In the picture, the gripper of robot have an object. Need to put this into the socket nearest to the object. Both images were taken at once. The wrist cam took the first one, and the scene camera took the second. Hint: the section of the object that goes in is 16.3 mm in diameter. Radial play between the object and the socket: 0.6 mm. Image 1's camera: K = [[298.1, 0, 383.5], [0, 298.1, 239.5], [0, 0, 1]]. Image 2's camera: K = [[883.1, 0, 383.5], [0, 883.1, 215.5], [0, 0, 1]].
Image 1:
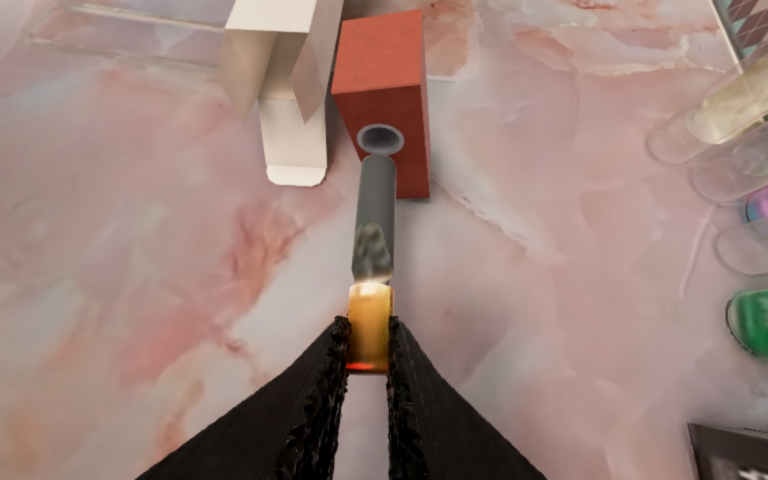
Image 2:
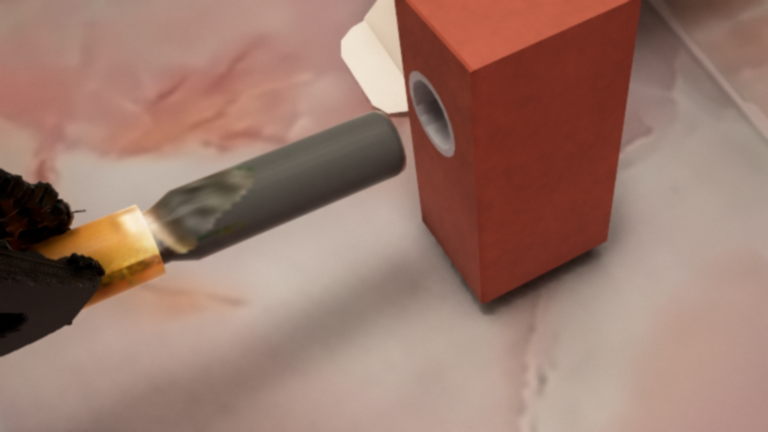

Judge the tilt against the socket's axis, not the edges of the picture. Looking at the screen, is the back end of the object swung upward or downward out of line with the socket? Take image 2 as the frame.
upward
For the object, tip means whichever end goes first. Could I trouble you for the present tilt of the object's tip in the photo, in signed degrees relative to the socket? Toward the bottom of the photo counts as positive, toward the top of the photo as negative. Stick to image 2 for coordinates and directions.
+2°
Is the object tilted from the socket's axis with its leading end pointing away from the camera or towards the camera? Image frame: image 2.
away
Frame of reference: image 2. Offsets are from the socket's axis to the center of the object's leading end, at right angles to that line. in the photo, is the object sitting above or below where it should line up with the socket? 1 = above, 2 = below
2
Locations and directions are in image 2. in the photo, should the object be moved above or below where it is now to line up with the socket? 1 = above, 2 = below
1
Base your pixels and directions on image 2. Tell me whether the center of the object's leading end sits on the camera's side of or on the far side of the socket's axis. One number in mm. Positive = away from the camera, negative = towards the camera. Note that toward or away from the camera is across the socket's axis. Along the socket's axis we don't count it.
+3.2
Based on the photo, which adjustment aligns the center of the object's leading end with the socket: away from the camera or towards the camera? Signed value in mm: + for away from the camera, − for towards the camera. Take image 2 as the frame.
-3.2
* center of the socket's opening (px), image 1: (380, 140)
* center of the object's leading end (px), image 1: (378, 165)
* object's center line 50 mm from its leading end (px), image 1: (372, 267)
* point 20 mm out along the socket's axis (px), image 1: (377, 178)
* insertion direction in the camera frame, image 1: [0.06, -0.93, 0.35]
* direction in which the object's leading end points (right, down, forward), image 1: [0.04, -0.89, 0.46]
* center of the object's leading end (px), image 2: (389, 141)
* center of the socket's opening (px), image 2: (431, 114)
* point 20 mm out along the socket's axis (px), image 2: (355, 149)
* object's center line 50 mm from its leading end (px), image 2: (190, 222)
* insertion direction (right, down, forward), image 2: [0.88, -0.42, 0.21]
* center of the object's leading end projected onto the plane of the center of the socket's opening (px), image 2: (430, 122)
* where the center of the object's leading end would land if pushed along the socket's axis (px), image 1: (380, 145)
